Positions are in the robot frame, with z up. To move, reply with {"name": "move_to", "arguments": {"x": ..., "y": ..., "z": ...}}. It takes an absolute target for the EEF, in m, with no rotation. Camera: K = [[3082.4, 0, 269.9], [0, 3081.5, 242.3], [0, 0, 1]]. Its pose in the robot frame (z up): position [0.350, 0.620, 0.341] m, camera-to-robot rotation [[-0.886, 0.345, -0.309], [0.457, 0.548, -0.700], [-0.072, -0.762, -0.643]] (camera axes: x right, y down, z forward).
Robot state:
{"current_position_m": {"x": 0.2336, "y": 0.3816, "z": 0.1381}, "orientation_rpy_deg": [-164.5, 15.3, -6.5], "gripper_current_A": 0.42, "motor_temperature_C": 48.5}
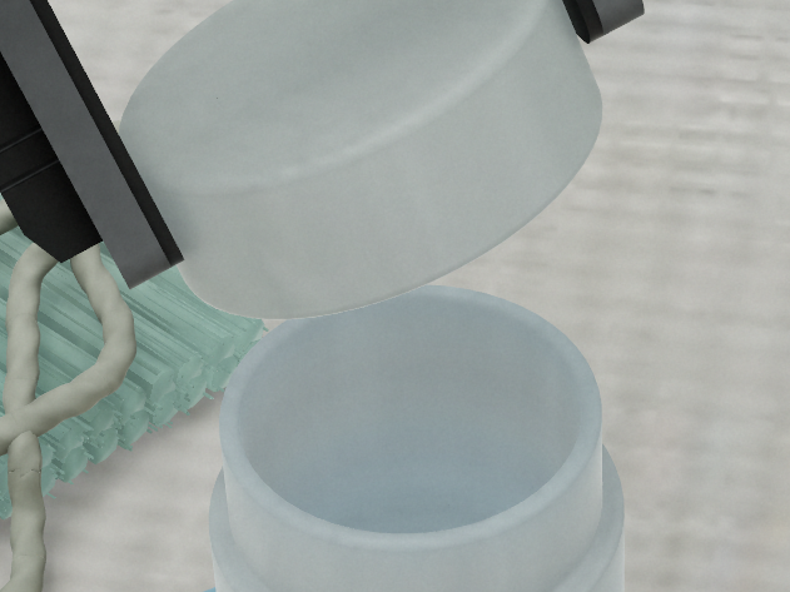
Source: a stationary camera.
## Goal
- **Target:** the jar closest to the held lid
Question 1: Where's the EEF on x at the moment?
0.2336
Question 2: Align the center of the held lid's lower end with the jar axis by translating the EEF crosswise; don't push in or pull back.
{"name": "move_to", "arguments": {"x": 0.2330, "y": 0.3819, "z": 0.1381}}
